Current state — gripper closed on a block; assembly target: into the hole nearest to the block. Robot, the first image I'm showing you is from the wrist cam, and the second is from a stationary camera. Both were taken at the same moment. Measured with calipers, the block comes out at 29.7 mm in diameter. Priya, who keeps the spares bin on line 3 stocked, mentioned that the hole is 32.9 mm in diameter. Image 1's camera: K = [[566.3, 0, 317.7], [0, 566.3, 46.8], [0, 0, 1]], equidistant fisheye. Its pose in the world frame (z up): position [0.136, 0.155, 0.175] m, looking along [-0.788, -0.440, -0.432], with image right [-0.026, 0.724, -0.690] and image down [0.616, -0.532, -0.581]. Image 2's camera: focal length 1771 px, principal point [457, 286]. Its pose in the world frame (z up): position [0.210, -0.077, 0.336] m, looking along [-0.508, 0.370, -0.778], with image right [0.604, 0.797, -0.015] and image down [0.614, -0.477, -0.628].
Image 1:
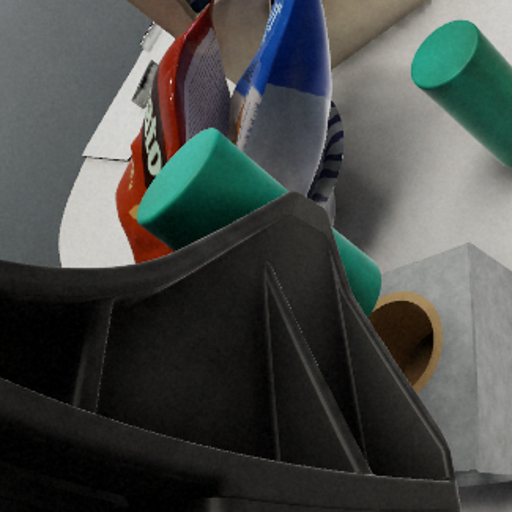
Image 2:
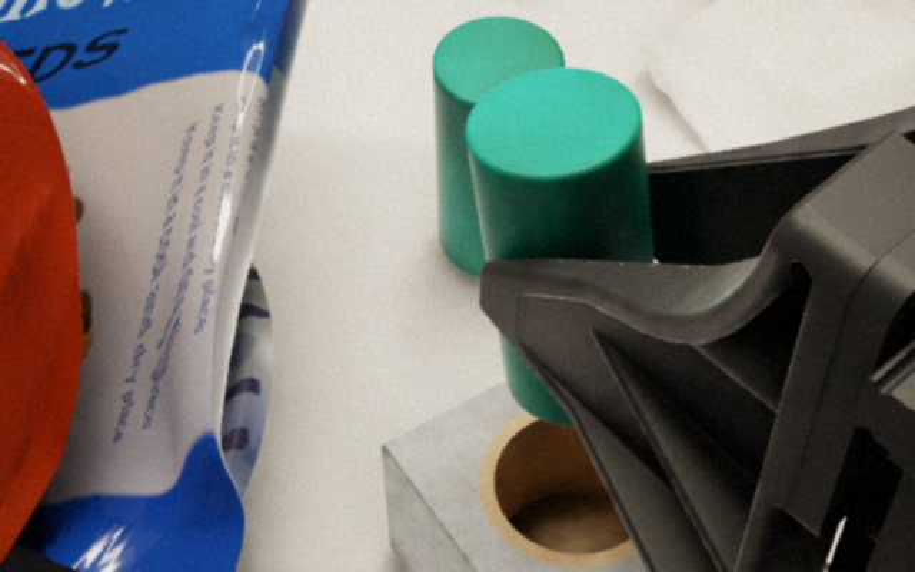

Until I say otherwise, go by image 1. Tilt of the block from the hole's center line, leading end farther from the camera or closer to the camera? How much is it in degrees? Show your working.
If it were straight, the block would be seen about 48° from end-on
It's seen about 55° from end-on
Its rear end leans 55 - 48 = 7° farther from the camera, so its leading end points closer to the camera
=> 7 degrees closer
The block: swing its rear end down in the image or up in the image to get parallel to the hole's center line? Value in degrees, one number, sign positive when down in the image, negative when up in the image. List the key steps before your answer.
Leading end at [341, 302]
50 mm back along its center line: [204, 199]
If it were straight, that would be at [196, 227]
The difference has a component of 29.8 px up in the image
At about 4.13 px/mm, that's 29.8 / 4.13 = 7.2 mm
Its rear end leans asin(7.2 / 50) = 8° that way, so its leading end points down in the image
=> 8
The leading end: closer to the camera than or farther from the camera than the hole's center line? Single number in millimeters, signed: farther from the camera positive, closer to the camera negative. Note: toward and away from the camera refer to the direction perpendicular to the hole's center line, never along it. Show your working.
Image 1: leading end at [341, 302], hole at [389, 349]
Image 2: leading end at [583, 370], hole at [576, 481]
Let g be the gap along the axis, d the offset away from image 1's camera, and s the offset downward in image 1
s ≈ -7.1 mm
In image 1 it looks 17.3 mm out along the axis: 0.67 g + 0.75 d + 0.02 s = 17.3
In image 2 it looks -0.2 mm across the axis (right is positive): -0.99 d + 0.14 s = -0.2
Solving: g = 26.9 mm, d = -0.8 mm
=> -0.8
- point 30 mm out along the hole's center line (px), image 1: [321, 321]
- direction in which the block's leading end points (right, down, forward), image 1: [0.68, 0.68, 0.27]
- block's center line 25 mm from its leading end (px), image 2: [571, 273]
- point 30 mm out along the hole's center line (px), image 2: [583, 392]
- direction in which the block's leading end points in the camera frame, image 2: [0.14, 0.72, 0.68]
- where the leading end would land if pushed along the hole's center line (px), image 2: [578, 450]
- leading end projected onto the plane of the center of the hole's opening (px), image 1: [400, 329]
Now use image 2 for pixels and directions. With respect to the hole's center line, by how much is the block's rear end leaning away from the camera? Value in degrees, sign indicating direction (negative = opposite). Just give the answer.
7
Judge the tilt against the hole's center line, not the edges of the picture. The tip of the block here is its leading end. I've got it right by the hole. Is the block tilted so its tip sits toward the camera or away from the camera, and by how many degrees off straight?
Tip toward the camera, 7°
